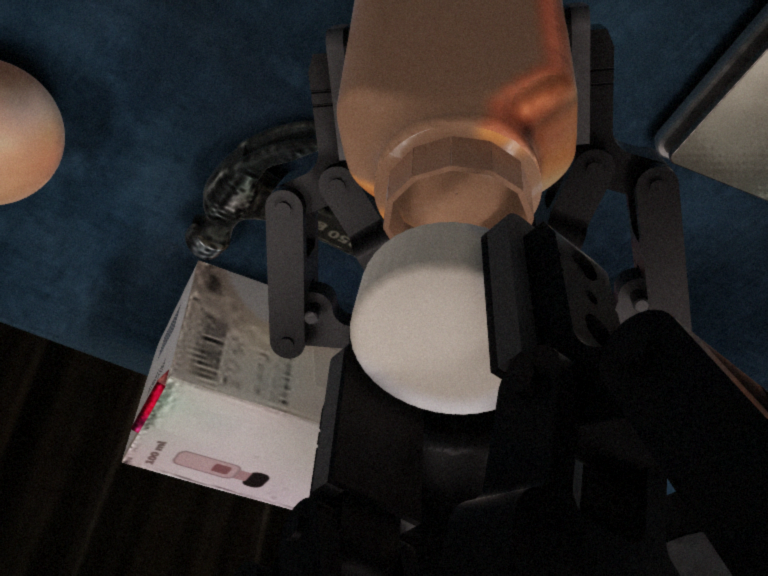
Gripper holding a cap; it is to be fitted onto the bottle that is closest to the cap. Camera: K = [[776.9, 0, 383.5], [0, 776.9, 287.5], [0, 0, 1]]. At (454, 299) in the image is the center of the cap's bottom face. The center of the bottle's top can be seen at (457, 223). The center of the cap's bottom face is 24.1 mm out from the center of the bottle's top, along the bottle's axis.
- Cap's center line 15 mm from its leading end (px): (448, 346)
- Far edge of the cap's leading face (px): (453, 368)
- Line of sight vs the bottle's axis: 44 degrees
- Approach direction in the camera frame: [0.06, -0.75, 0.66]
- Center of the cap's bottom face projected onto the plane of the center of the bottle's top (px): (455, 222)
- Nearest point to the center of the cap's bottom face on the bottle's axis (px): (457, 301)

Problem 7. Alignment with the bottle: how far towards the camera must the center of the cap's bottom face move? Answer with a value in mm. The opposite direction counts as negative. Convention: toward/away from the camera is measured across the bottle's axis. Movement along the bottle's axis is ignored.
-0.5

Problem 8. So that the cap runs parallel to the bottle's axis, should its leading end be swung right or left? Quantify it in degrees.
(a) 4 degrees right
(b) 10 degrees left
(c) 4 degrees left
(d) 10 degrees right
c

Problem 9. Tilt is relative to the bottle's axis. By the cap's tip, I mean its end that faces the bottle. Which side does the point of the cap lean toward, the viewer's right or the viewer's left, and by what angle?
The viewer's right, 4°

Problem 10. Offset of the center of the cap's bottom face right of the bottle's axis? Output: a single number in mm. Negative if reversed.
-0.5

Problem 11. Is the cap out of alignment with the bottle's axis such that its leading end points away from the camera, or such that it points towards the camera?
Away

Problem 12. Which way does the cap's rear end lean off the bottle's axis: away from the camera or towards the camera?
Towards
